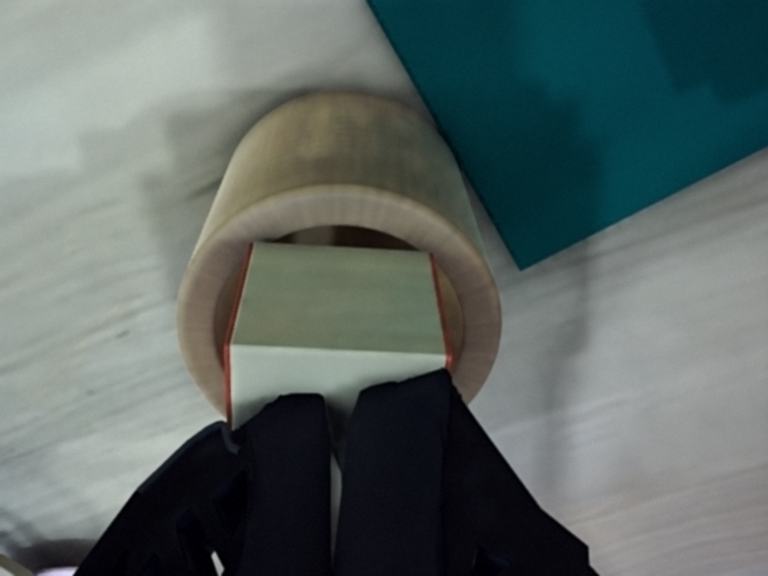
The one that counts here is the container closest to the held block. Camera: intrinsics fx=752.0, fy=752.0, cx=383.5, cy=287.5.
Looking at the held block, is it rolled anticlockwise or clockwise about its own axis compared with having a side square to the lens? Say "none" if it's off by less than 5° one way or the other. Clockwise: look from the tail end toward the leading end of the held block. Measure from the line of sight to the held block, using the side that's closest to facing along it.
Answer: none
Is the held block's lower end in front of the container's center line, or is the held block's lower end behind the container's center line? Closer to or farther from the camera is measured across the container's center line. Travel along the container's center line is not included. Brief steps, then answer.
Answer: Leading end at [337, 318], container at [340, 338]
Gap along the axis ≈ 1.0 mm
Pushed straight in, it lands at [337, 315]
Its miss has a component of 23.1 px toward the viewer
Scale that way ≈ 4.74 px/mm
Offset = 23.1 / 4.74 = 4.9 mm
=> in front
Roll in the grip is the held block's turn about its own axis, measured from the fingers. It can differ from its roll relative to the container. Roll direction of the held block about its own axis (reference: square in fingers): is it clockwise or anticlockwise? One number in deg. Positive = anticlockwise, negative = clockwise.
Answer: -11
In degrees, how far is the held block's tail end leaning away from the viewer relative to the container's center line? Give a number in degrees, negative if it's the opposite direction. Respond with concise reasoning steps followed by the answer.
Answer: Leading end at [337, 318]
20 mm back along its center line: [335, 392]
If it were straight, that would be at [334, 389]
The difference has a component of 3.0 px away from the viewer
At about 5.26 px/mm, that's 3.0 / 5.26 = 0.6 mm
Its tail end leans asin(0.6 / 20) = 2° that way, so its leading end points toward the viewer
=> 2
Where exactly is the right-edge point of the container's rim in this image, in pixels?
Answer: [463, 343]
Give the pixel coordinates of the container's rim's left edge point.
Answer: [214, 334]
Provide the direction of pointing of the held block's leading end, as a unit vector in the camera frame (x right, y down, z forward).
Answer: [-0.03, -0.53, 0.85]
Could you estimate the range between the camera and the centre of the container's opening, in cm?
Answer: 13.5 cm
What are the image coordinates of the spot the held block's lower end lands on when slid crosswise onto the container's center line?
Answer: [340, 342]
